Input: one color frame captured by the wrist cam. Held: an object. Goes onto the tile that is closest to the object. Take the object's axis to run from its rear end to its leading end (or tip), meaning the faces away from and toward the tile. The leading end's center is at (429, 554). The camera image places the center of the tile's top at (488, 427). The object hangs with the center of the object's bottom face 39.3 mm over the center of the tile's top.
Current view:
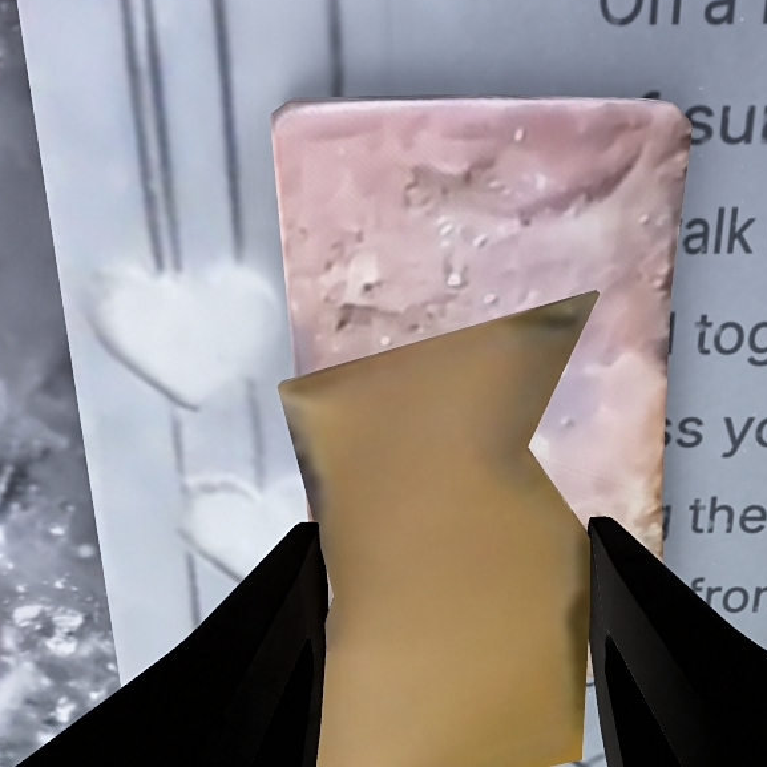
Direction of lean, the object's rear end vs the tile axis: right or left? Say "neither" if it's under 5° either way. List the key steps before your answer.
Leading end at (429, 554)
10 mm back along its center line: (427, 590)
If it were straight, that would be at (428, 601)
The difference has a component of 0.1 px left
At about 8.19 px/mm, that's 0.1 / 8.19 = 0.0 mm
Its rear end leans asin(0.0 / 10) = 0° that way
Answer: neither

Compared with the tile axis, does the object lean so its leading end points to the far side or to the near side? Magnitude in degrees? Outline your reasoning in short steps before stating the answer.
Leading end at (429, 554)
10 mm back along its center line: (427, 590)
If it were straight, that would be at (428, 601)
The difference has a component of 10.8 px to the near side
At about 6.89 px/mm, that's 10.8 / 6.89 = 1.6 mm
Its rear end leans asin(1.6 / 10) = 9° that way, so its leading end points to the far side
Answer: far side, 9°

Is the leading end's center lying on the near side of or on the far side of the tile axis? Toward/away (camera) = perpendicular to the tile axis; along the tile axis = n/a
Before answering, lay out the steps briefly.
Leading end at (429, 554), tile at (488, 427)
Gap along the axis ≈ 39.3 mm
Pushed straight on, it lands at (429, 426)
Its miss has a component of 4.8 px to the near side
Scale that way ≈ 5.15 px/mm
Offset = 4.8 / 5.15 = 0.9 mm
Answer: near side

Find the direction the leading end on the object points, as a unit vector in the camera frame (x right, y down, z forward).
[0.02, -0.19, 0.98]

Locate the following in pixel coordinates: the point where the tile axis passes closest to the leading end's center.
(507, 555)
